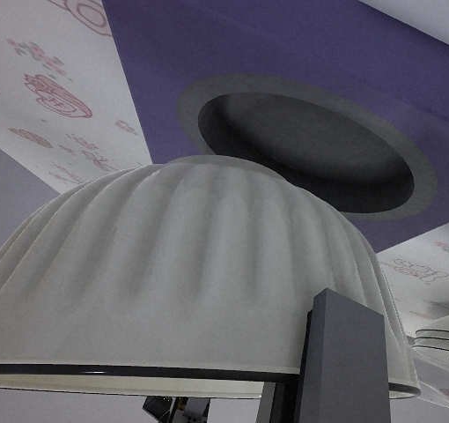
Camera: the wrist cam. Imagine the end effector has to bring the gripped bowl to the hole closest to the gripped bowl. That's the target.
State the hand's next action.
Swing the gripped bowl's tail end 14° left and 10° farther from the camera, pivoting on its leading end. Move the gripped bowl 23 mm right and 11 mm farther from the camera. Then push it straight in.
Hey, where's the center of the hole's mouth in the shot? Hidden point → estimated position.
[304, 164]
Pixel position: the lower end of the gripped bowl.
[226, 192]
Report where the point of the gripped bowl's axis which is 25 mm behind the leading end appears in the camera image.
[216, 262]
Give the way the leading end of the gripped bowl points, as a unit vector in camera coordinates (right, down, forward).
[0.02, -0.90, 0.43]
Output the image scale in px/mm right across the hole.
2.5
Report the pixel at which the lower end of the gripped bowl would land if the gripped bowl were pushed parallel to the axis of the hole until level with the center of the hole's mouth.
[252, 130]
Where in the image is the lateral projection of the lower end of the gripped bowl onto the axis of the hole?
[283, 223]
